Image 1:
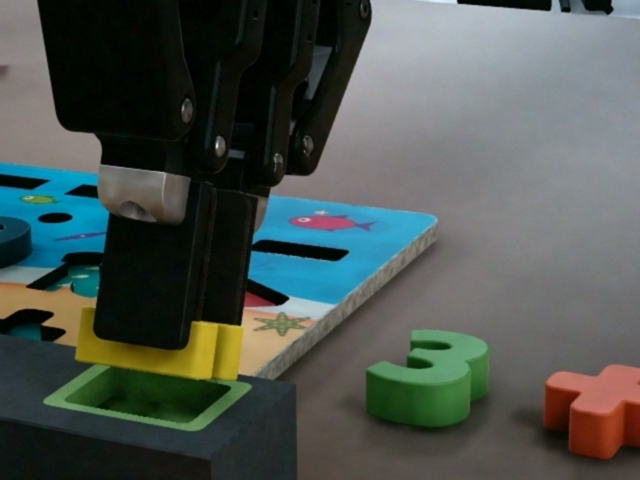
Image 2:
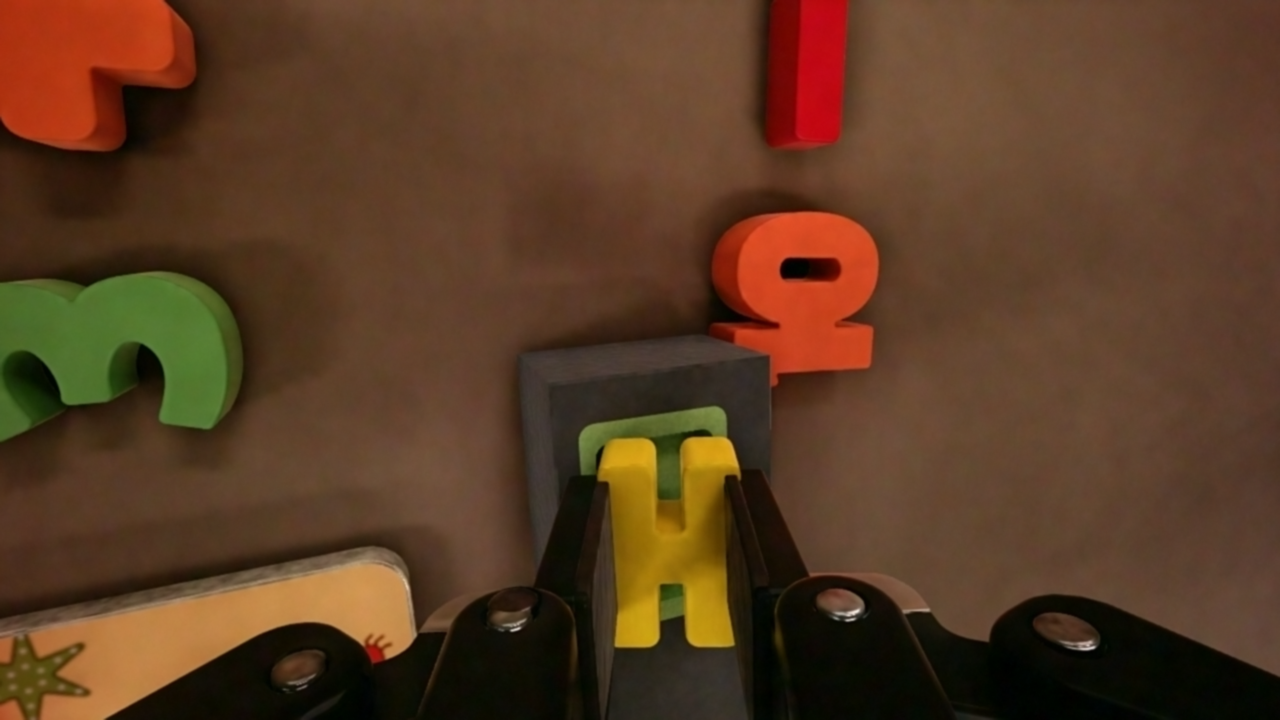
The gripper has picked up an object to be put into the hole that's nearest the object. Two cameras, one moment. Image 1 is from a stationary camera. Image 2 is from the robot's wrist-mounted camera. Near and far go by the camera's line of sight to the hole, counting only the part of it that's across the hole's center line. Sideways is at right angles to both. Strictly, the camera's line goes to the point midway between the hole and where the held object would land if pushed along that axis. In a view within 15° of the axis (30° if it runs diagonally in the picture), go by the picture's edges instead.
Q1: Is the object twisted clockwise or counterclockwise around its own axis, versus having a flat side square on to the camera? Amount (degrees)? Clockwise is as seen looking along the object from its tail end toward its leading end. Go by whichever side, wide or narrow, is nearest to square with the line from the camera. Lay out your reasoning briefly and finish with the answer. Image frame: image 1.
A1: Across its leading end, its midline runs from (96, 361) to (218, 380)
Square to the camera, that would run from (86, 362) to (225, 379)
So it's rolled about 28° clockwise
=> Clockwise, 28°
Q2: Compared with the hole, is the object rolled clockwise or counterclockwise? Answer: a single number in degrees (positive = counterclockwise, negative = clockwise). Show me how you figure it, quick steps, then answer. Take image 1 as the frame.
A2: Across its leading end, its midline runs from (96, 361) to (218, 380)
Matched to the hole, that would run from (95, 361) to (218, 380)
So it's rolled about 1° clockwise
=> -1
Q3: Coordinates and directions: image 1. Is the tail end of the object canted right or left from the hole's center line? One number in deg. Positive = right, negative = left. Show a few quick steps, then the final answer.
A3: Leading end at (156, 371)
10 mm back along its center line: (162, 327)
If it were straight, that would be at (154, 330)
The difference has a component of 7.8 px right
At about 4.41 px/mm, that's 7.8 / 4.41 = 1.8 mm
Its tail end leans asin(1.8 / 10) = 10° that way, so its leading end points left
=> 10
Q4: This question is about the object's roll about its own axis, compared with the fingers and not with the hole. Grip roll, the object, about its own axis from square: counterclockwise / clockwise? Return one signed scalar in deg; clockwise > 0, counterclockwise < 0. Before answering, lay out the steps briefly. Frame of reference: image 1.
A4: Across its leading end, its midline runs from (96, 361) to (218, 380)
Square in the fingers, that would run from (95, 361) to (219, 380)
So it's rolled about 2° clockwise
=> 2
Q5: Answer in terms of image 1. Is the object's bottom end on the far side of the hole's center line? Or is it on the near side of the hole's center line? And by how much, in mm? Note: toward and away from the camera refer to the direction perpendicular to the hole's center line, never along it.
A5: Near side, 0.9 mm
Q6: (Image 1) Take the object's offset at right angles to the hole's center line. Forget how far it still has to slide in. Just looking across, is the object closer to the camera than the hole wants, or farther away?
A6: closer
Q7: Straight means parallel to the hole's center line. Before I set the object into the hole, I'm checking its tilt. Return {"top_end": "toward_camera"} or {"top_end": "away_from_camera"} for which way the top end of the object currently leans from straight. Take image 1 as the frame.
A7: {"top_end": "away_from_camera"}
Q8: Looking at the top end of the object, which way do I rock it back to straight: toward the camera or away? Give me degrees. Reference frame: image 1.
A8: Toward the camera, 20°
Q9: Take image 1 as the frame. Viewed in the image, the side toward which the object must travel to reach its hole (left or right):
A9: Left
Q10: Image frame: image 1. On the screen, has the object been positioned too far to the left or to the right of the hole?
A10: It has been positioned too far to the right.
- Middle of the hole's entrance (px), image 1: (148, 393)
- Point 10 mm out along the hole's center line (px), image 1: (146, 353)
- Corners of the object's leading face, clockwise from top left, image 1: (71, 360), (119, 363), (239, 381), (196, 379)
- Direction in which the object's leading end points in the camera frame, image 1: [-0.13, 0.99, -0.04]
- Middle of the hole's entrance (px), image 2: (659, 520)
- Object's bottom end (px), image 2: (670, 522)
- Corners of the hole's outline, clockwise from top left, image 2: (595, 446), (713, 427), (717, 587), (605, 615)
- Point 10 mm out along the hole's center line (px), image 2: (681, 543)
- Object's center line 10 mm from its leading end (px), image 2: (670, 551)
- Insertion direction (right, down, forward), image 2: [-0.35, -0.17, 0.92]
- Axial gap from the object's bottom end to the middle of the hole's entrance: 5.9 mm
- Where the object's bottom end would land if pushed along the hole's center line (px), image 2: (657, 510)
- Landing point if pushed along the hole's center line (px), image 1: (157, 394)
